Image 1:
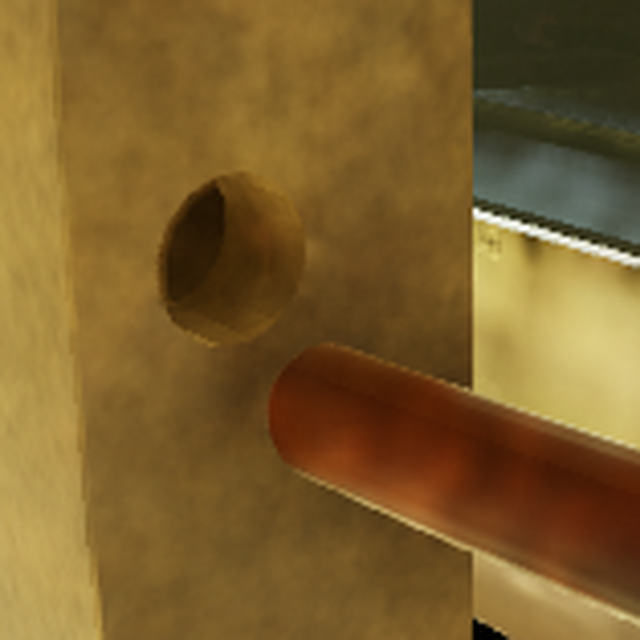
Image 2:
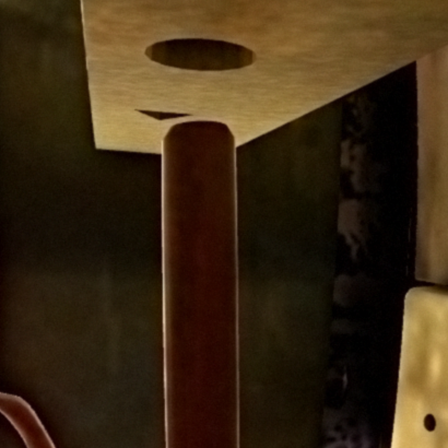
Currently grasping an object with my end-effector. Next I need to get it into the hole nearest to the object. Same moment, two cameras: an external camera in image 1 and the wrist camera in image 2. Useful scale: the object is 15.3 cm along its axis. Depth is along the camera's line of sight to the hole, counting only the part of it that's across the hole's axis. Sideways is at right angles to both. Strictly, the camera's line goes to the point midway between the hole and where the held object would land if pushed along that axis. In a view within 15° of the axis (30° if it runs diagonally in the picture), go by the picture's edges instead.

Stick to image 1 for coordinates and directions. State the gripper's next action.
Tilt the object's tail end 3.5° toward the bottom of the picture, pivoting on its leading end. Shift the object 7 mm toward the top of the picture and 6 mm toward the viewer. Then push it straight in.
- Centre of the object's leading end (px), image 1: [306, 401]
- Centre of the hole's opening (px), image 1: [233, 260]
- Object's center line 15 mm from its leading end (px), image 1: [453, 459]
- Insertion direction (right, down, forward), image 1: [-0.57, -0.14, 0.81]
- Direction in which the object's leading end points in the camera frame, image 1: [-0.61, -0.10, 0.78]
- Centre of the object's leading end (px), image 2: [198, 126]
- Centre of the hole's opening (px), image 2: [200, 56]
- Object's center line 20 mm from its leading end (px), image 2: [200, 292]
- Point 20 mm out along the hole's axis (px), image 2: [189, 245]
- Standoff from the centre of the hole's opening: 6 mm
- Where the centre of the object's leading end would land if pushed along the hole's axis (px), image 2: [201, 76]
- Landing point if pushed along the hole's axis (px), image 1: [259, 377]
